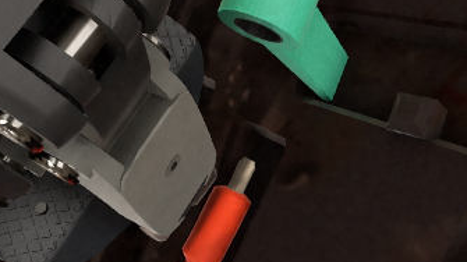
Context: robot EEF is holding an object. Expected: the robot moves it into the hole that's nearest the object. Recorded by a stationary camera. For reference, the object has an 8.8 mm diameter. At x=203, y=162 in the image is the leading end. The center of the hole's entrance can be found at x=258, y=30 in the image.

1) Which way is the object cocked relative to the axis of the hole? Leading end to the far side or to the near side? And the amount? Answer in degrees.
Far side, 14°
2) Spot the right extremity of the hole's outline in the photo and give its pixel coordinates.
x=280, y=40
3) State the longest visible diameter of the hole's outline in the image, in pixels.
48 px
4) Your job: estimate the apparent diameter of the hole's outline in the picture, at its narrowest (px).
12 px
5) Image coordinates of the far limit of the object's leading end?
x=200, y=166
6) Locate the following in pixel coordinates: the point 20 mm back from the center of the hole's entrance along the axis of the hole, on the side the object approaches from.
x=226, y=108
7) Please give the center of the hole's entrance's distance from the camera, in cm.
14.3 cm
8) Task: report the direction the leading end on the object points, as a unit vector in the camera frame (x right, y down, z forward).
[0.52, -0.76, 0.39]
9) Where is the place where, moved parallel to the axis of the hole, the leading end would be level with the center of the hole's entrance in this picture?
x=256, y=33
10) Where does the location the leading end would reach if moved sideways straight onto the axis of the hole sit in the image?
x=204, y=162
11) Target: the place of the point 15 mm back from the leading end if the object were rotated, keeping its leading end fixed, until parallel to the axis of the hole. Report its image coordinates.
x=179, y=223
